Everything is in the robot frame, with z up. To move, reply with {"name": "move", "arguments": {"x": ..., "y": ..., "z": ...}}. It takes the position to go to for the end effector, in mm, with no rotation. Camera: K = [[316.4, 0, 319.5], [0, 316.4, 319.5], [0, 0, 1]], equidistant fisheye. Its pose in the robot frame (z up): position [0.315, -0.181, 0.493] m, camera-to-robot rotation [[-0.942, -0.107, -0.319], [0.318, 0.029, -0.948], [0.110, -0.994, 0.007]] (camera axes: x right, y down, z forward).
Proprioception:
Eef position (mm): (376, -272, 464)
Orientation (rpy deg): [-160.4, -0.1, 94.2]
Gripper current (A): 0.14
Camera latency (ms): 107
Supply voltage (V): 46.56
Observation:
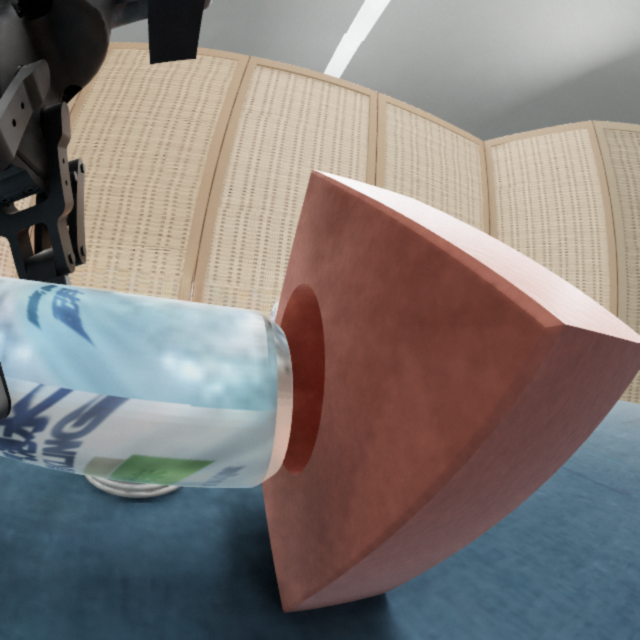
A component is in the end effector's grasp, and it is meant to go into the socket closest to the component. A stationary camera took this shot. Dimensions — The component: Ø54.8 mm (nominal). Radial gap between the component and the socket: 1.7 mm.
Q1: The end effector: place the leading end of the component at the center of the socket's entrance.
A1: {"name": "move", "arguments": {"x": 370, "y": -269, "z": 472}}

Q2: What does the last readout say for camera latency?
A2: 107 ms
